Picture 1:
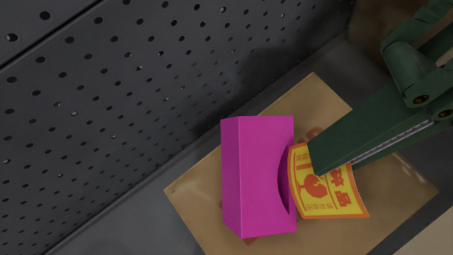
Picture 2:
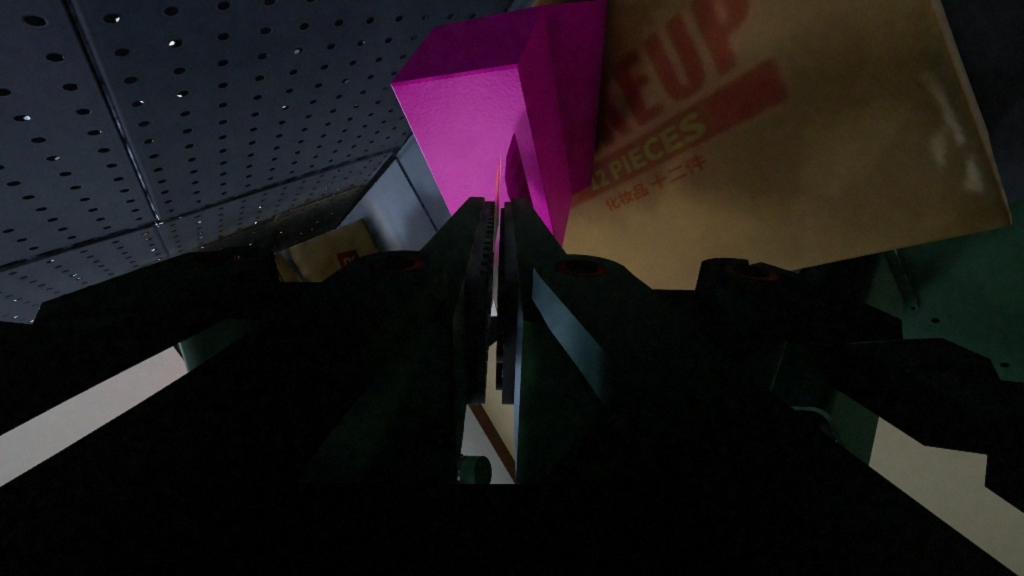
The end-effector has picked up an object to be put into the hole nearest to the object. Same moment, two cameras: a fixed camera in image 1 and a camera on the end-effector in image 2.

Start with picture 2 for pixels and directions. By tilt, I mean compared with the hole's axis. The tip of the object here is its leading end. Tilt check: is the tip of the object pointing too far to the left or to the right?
left
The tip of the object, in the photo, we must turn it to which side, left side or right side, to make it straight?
right
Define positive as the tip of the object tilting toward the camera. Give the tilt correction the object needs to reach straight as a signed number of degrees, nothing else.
18.9
